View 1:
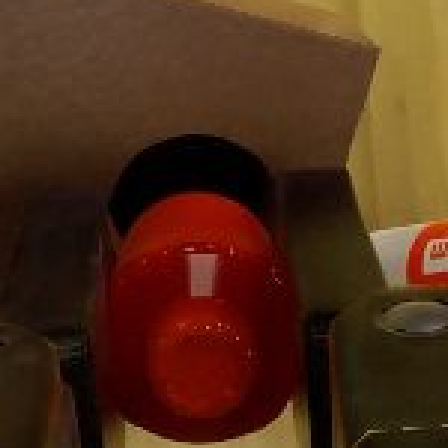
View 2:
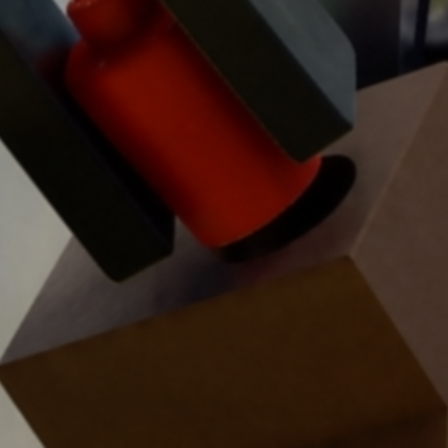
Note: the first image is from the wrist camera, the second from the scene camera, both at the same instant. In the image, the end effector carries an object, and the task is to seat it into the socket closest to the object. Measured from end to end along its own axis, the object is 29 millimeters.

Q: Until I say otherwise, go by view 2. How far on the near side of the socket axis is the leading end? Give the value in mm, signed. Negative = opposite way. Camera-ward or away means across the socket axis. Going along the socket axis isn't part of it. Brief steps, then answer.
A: View 2: leading end at [260, 199], socket at [282, 208]
View 1: leading end at [198, 266], socket at [196, 219]
Let g be the gap along the axis, d the offset away from view 2's camera, and s the offset to the right in view 2
s ≈ -1.4 mm
In view 2 it looks 1.9 mm out along the axis: 0.92 g + 0.38 d = 1.9
In view 1 it looks 4.5 mm out along the axis: 0.33 g - 0.94 d - 0.05 s = 4.5
Solving: g = 3.5 mm, d = -3.5 mm
So: +3.5

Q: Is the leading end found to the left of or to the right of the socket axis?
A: Left

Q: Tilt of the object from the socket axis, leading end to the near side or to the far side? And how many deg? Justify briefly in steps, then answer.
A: If it were straight, the object would be seen about 68° from end-on
It's seen about 72° from end-on
Its tail end leans 72 - 68 = 4° to the far side, so its leading end points to the near side
So: Near side, 4°

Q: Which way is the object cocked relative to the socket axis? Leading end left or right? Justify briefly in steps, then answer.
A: Leading end at [260, 199]
20 mm back along its center line: [147, 49]
If it were straight, that would be at [161, 46]
The difference has a component of 13.0 px left
At about 9.86 px/mm, that's 13.0 / 9.86 = 1.3 mm
Its tail end leans asin(1.3 / 20) = 4° that way, so its leading end points right
So: Right
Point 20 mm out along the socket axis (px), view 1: [218, 290]
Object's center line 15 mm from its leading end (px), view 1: [199, 314]
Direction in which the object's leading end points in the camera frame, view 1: [-0.07, -0.32, 0.95]
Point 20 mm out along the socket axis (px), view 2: [183, 56]
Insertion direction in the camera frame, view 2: [0.53, 0.79, 0.32]
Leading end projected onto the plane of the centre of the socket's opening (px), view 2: [277, 226]
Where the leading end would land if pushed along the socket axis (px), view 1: [194, 254]

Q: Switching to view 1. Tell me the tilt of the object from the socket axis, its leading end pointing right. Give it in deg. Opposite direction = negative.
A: +4

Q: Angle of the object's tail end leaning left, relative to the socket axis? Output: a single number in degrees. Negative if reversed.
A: +4
